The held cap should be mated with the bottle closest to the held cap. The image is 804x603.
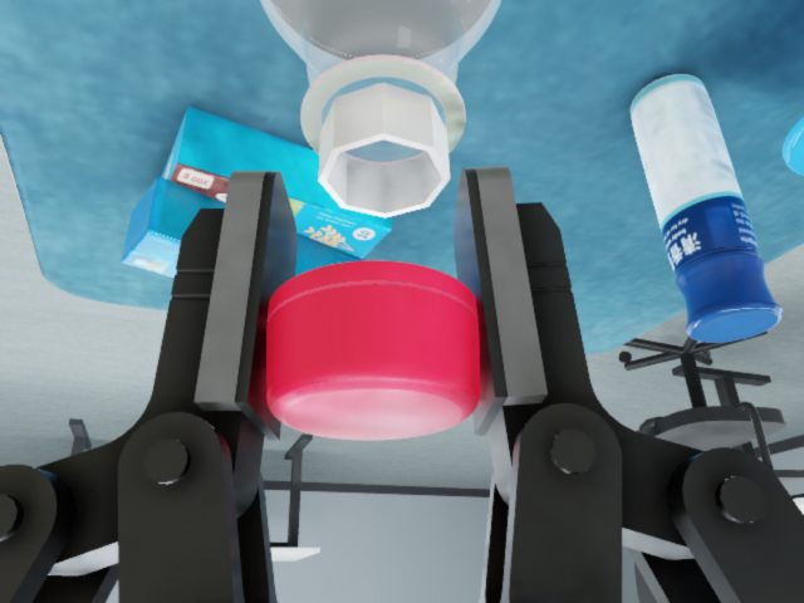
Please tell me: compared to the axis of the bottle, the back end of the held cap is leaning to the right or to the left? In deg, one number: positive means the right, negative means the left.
0
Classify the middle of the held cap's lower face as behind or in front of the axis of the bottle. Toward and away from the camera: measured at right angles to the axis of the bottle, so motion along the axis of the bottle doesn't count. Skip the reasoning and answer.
In front
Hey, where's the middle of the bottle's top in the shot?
(384, 179)
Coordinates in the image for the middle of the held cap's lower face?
(373, 312)
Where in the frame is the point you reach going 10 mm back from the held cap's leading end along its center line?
(374, 375)
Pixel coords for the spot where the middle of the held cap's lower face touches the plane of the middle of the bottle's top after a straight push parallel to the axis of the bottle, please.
(372, 136)
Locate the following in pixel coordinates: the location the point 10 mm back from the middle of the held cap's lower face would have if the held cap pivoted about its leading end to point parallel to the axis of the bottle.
(373, 376)
